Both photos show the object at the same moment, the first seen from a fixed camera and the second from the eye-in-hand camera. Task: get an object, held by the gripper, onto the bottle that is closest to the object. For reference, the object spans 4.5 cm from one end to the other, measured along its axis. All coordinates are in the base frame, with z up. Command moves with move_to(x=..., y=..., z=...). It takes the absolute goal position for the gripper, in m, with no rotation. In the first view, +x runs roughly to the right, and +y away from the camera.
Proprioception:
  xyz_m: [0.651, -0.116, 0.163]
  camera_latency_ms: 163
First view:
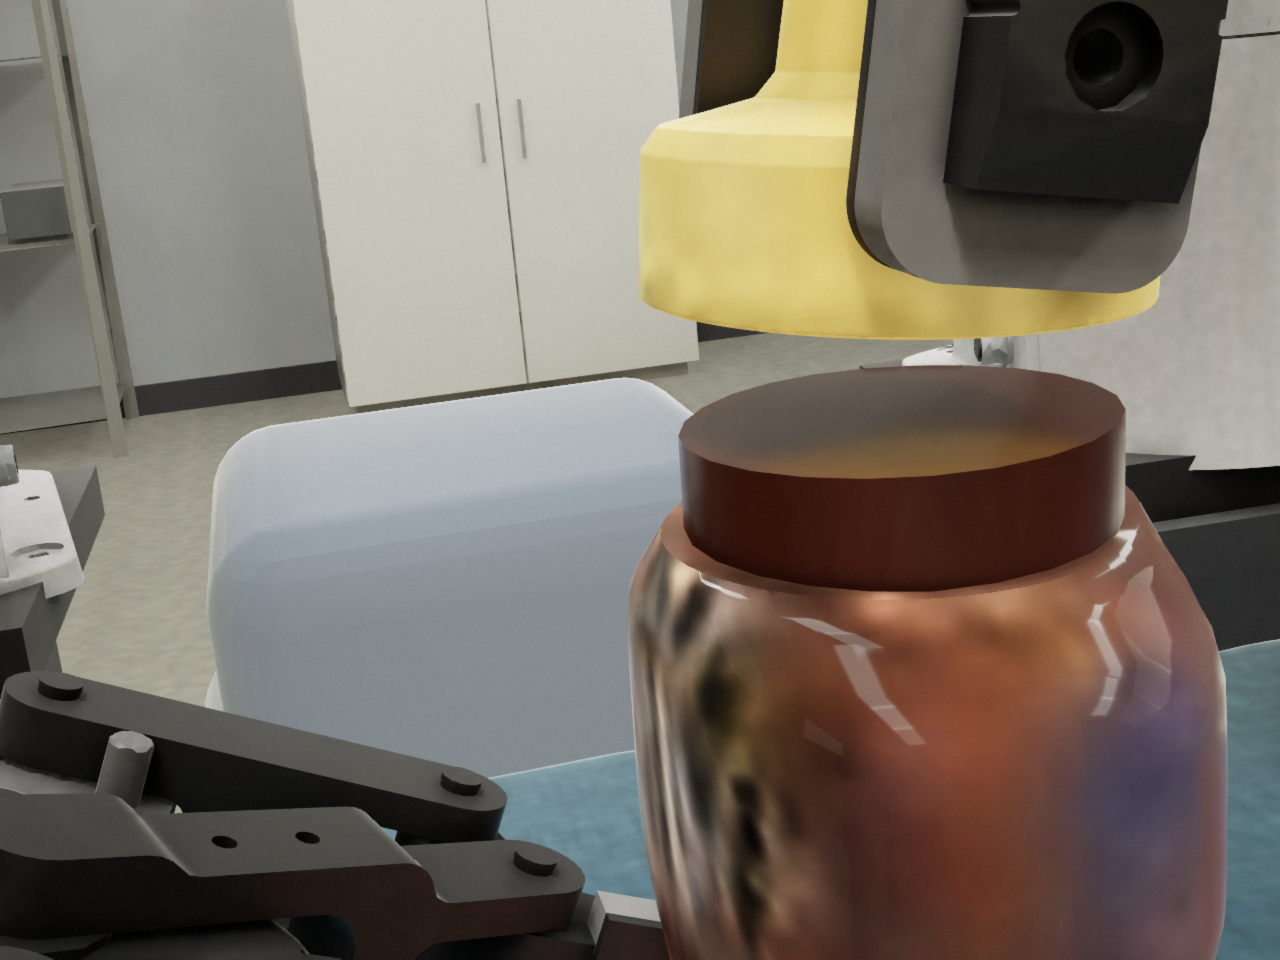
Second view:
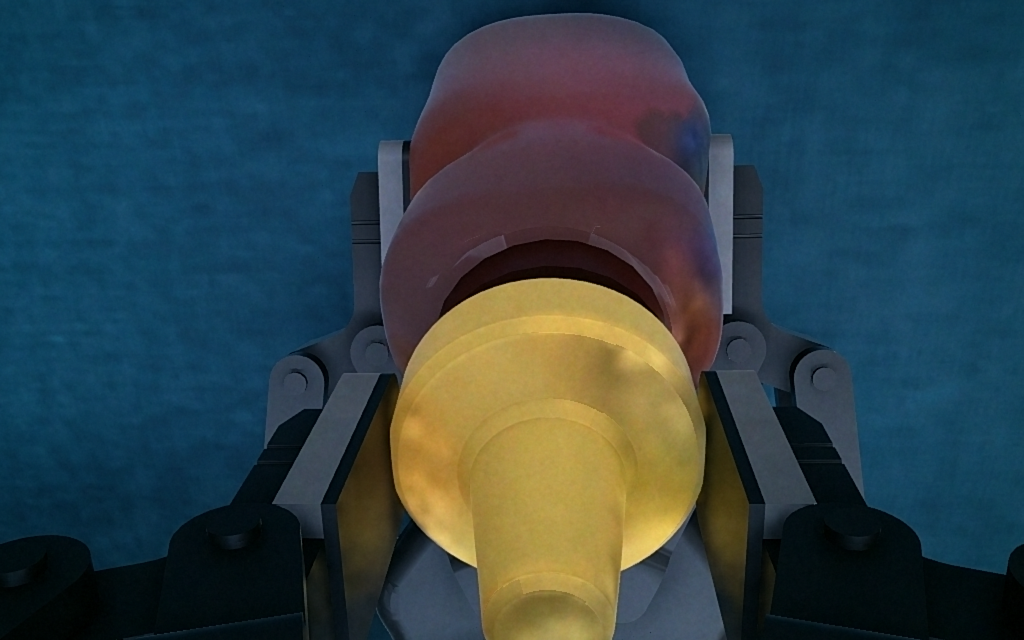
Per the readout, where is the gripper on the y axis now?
-0.116
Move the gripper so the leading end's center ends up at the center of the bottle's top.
move_to(x=0.651, y=-0.116, z=0.153)
